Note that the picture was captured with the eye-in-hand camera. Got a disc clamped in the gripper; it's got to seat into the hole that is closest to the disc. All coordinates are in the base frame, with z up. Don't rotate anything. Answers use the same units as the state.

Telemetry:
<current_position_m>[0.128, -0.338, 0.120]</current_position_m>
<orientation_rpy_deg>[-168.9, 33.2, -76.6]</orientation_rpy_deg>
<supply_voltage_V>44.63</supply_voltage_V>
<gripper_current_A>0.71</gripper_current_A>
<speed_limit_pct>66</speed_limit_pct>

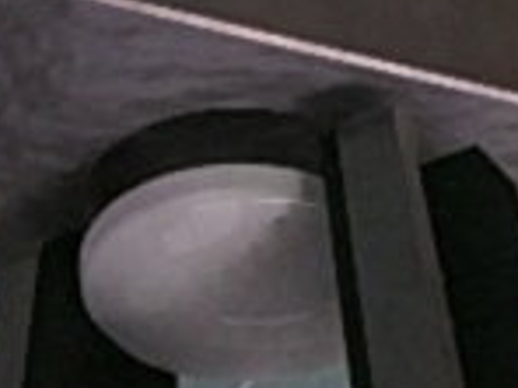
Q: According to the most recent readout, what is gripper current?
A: 0.71 A
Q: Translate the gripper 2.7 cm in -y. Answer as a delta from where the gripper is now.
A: [0.000, -0.027, 0.000]
